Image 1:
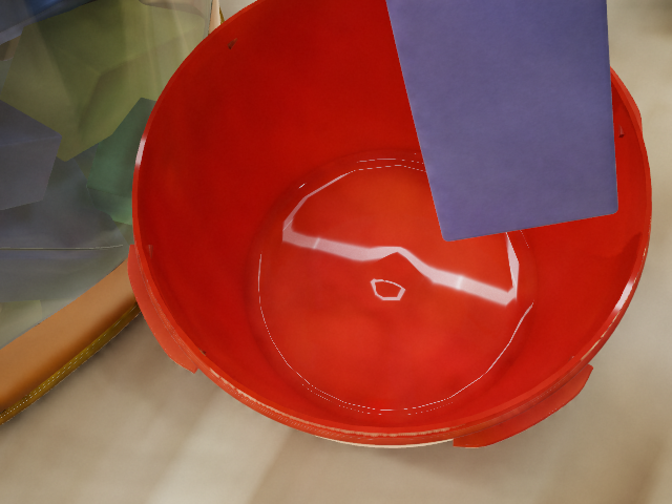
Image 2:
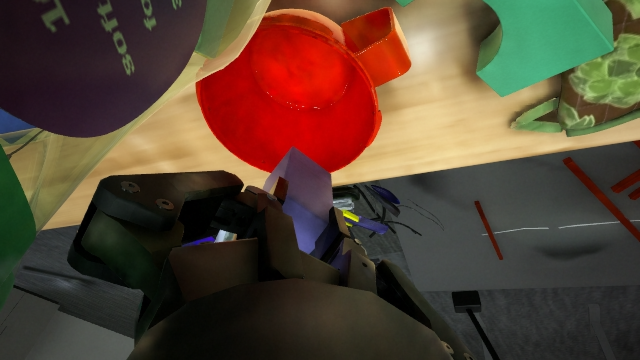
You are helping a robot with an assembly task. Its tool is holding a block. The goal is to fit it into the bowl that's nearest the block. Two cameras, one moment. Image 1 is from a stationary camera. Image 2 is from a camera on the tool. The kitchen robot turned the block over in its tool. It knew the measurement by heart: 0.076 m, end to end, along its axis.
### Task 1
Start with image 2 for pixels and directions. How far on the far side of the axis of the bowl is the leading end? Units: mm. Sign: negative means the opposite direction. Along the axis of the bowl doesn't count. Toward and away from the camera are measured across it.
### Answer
+27.5
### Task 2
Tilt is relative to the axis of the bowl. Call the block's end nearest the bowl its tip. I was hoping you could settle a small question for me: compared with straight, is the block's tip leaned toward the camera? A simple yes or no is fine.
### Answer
No
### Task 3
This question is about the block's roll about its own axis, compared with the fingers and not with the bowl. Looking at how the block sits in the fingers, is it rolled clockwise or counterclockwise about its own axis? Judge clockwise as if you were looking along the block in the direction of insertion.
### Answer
Clockwise
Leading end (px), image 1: [519, 174]
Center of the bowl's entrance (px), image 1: [387, 176]
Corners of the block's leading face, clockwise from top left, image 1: [432, 137], [589, 107], [619, 216], [443, 246]
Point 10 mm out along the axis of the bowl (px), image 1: [387, 158]
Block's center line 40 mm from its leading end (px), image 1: [496, 27]
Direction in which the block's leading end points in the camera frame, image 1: [0.24, 0.67, 0.70]
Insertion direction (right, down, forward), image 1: [0.06, 0.38, 0.92]
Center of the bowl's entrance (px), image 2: [287, 117]
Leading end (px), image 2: [298, 176]
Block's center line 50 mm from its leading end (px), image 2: [292, 209]
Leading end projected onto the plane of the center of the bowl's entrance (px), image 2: [304, 149]
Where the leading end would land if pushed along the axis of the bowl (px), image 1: [505, 230]
